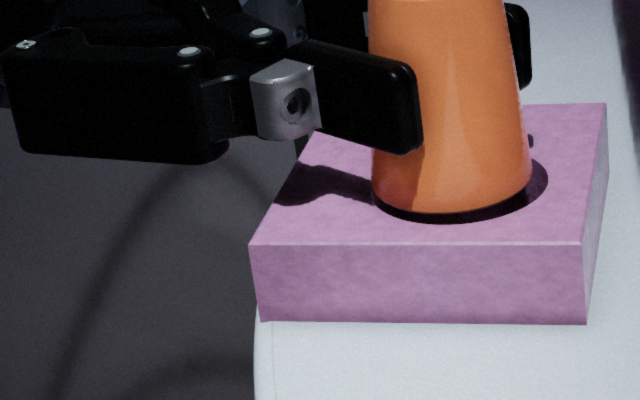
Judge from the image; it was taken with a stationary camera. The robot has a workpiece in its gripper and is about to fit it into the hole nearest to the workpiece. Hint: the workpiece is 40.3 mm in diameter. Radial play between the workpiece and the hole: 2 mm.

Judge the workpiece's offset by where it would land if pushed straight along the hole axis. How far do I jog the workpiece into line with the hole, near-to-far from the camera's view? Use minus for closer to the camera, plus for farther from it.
-2 mm
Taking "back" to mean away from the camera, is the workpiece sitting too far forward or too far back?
too far back
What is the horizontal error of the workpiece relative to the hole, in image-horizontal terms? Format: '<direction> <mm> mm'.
left 2 mm
